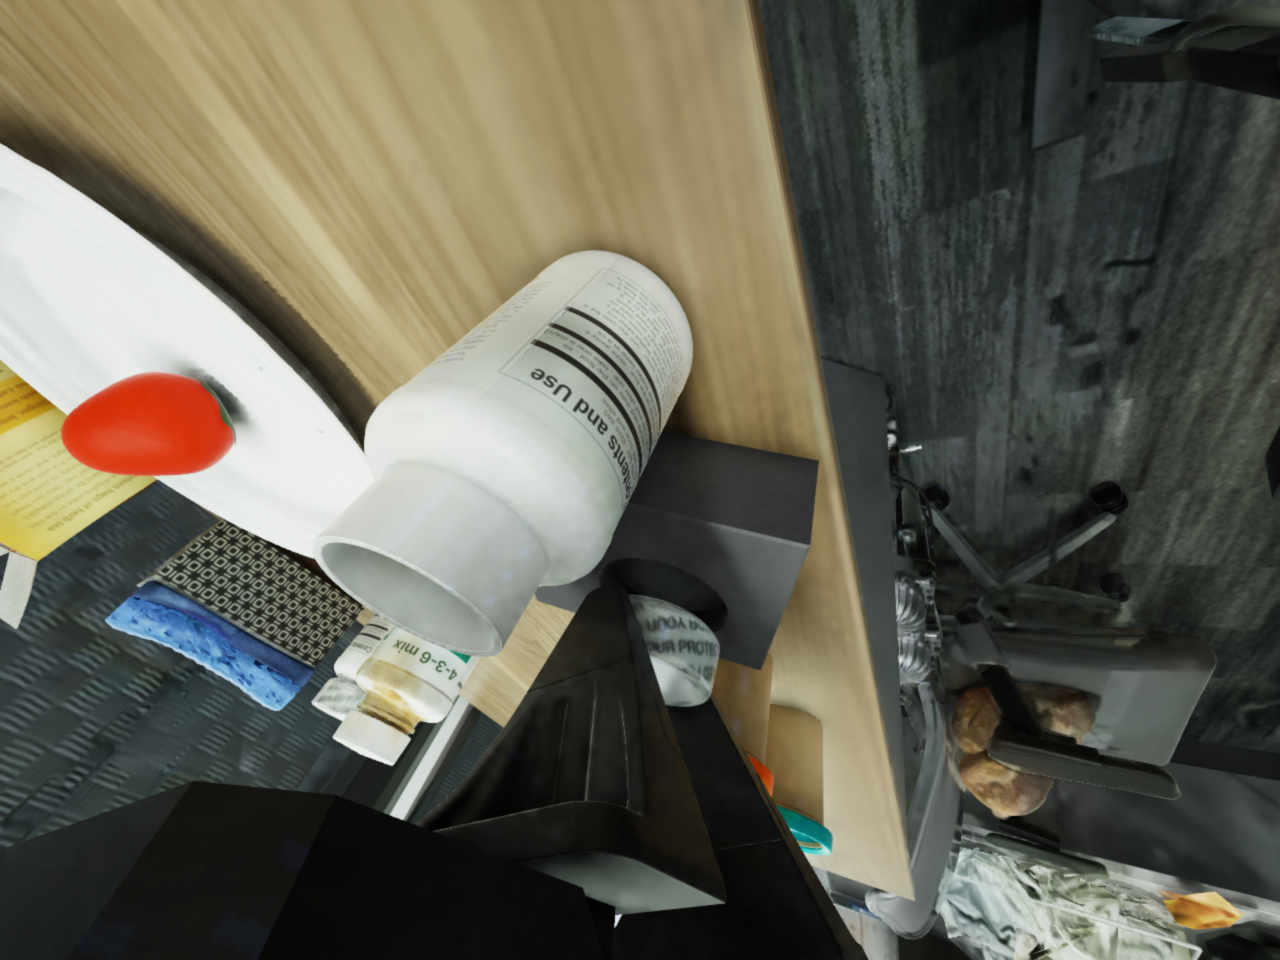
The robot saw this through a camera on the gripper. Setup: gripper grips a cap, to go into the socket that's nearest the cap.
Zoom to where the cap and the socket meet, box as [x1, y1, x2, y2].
[500, 510, 760, 770]
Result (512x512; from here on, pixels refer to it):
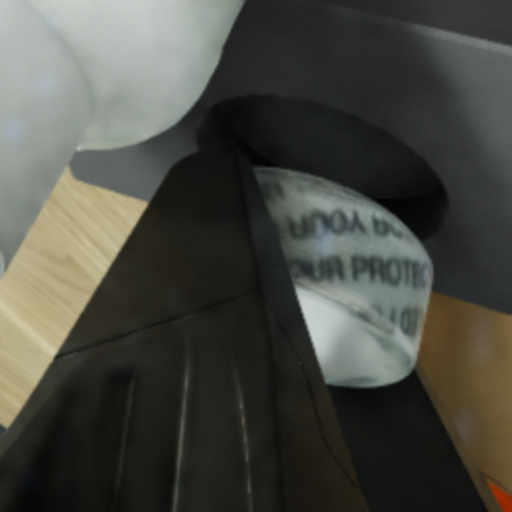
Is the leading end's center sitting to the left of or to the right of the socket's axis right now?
Right
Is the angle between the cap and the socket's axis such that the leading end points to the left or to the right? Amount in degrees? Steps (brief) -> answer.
Leading end at (308, 229)
10 mm back along its center line: (290, 290)
If it were straight, that would be at (287, 290)
The difference has a component of 2.6 px to the right
At about 6.85 px/mm, that's 2.6 / 6.85 = 0.4 mm
Its rear end leans asin(0.4 / 10) = 2° that way, so its leading end points to the left
Final answer: 2 degrees left
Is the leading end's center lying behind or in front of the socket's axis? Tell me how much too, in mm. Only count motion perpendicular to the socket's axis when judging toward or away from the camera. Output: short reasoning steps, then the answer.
Leading end at (308, 229), socket at (317, 176)
Gap along the axis ≈ 10.3 mm
Pushed straight in, it lands at (327, 172)
Its miss has a component of 7.4 px toward the viewer
Scale that way ≈ 2.94 px/mm
Offset = 7.4 / 2.94 = 2.5 mm
Final answer: 2.5 mm in front
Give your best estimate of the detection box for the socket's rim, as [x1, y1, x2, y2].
[196, 95, 448, 246]
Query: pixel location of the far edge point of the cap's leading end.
(292, 274)
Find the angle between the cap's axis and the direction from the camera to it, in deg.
65
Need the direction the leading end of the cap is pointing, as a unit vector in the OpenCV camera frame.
[0.29, -0.70, 0.65]
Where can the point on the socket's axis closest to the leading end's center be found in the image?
(298, 232)
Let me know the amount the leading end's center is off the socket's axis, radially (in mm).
2.8
